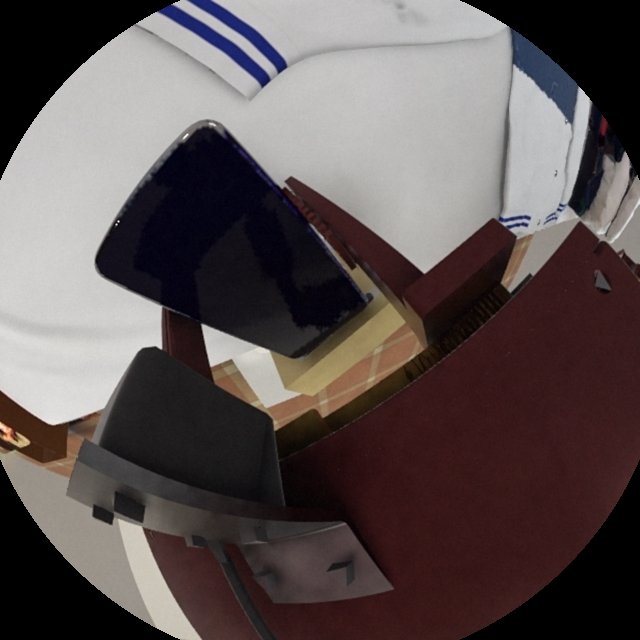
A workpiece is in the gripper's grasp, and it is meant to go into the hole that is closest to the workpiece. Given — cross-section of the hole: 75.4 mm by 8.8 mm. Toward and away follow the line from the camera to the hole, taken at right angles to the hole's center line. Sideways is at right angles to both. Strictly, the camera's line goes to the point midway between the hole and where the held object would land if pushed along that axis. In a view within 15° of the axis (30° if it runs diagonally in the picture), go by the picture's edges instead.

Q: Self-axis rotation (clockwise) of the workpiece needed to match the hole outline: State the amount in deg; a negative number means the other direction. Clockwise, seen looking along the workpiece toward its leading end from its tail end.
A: -2
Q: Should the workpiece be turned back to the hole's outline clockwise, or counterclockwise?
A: counterclockwise
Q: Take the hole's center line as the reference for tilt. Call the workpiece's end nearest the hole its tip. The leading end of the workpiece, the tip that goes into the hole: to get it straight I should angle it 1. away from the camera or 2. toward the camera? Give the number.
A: 2
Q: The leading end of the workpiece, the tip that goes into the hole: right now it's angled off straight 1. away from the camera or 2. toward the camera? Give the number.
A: 1
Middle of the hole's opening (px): x=335, y=325
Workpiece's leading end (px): x=331, y=331
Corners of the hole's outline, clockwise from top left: x=299, y=350, x=369, y=291, x=375, y=297, x=303, y=358
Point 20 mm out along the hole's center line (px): x=322, y=315
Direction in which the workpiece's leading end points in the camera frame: [0.46, 0.33, 0.83]
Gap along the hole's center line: 2.9 mm
